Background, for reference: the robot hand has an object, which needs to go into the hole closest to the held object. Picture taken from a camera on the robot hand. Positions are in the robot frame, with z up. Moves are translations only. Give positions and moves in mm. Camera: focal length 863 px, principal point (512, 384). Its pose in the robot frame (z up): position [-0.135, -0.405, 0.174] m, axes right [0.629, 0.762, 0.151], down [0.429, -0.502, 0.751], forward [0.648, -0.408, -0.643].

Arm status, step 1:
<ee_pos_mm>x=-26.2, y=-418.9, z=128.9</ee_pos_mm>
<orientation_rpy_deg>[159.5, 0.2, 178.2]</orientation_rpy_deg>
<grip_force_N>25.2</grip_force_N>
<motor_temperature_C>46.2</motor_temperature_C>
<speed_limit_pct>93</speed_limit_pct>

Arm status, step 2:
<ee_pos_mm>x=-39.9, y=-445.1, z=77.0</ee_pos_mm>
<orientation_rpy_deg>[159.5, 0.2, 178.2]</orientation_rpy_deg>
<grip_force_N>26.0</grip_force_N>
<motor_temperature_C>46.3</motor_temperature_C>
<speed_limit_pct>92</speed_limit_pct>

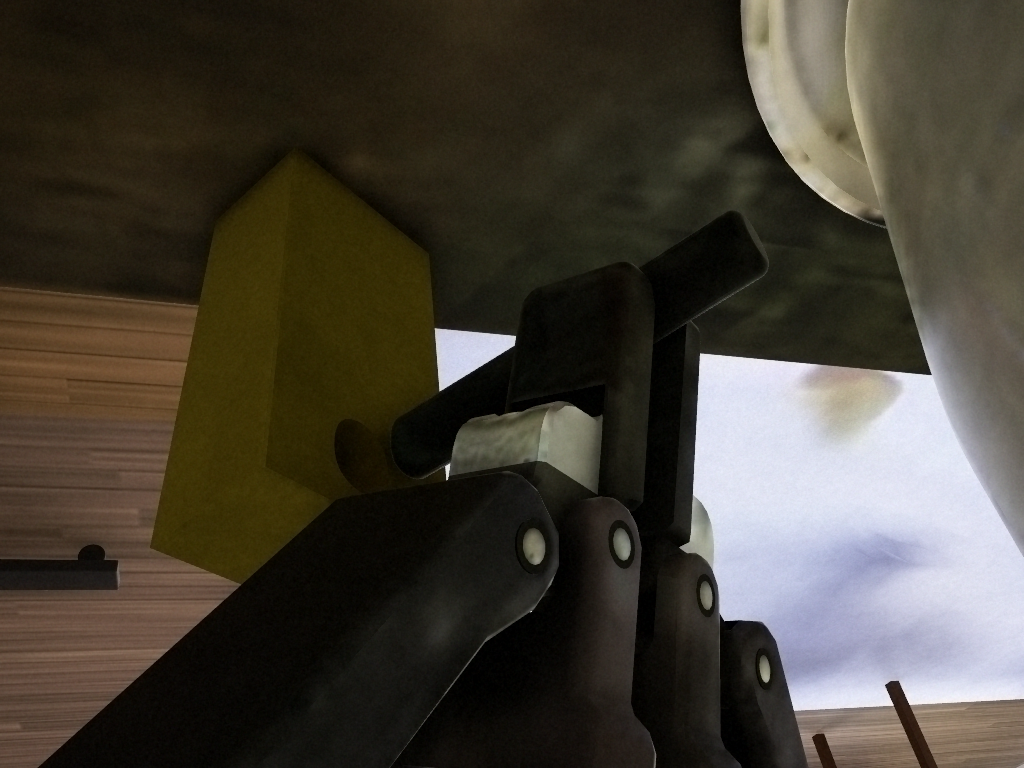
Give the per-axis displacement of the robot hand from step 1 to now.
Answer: x=-13.7, y=-26.2, z=-51.9
